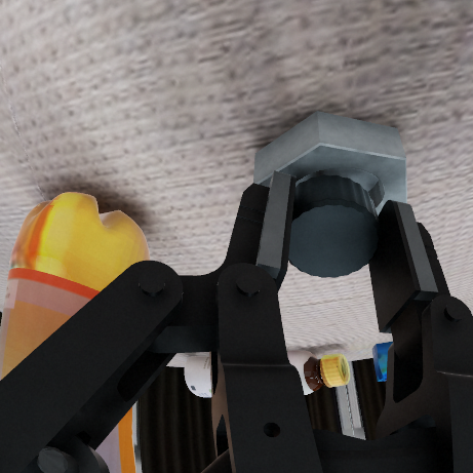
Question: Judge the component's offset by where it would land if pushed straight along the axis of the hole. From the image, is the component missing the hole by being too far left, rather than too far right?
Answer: Yes
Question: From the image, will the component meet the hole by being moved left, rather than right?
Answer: No
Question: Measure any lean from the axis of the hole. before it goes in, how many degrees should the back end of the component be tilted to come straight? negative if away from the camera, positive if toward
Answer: -24°
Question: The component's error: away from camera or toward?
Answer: Toward the camera.
